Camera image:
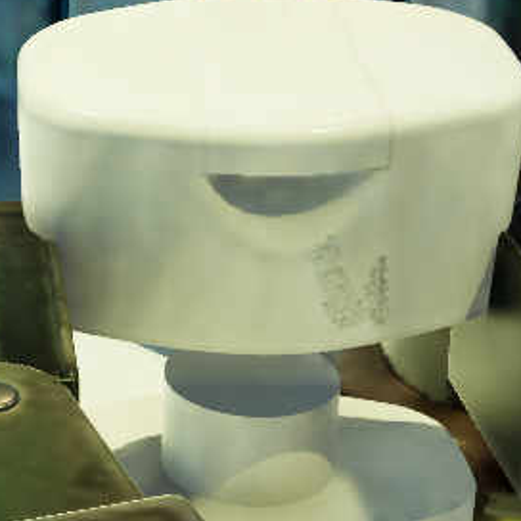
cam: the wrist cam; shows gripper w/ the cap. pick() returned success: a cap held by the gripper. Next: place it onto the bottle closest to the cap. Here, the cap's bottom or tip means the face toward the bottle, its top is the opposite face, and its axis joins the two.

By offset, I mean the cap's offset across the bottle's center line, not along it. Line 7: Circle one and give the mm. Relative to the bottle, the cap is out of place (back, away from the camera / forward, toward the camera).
Forward, toward the camera, 2.7 mm

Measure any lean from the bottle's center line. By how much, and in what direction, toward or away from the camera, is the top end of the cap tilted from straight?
8° toward the camera

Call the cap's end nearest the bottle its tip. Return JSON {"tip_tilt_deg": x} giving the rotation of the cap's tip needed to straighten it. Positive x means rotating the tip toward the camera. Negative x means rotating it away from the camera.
{"tip_tilt_deg": 8}
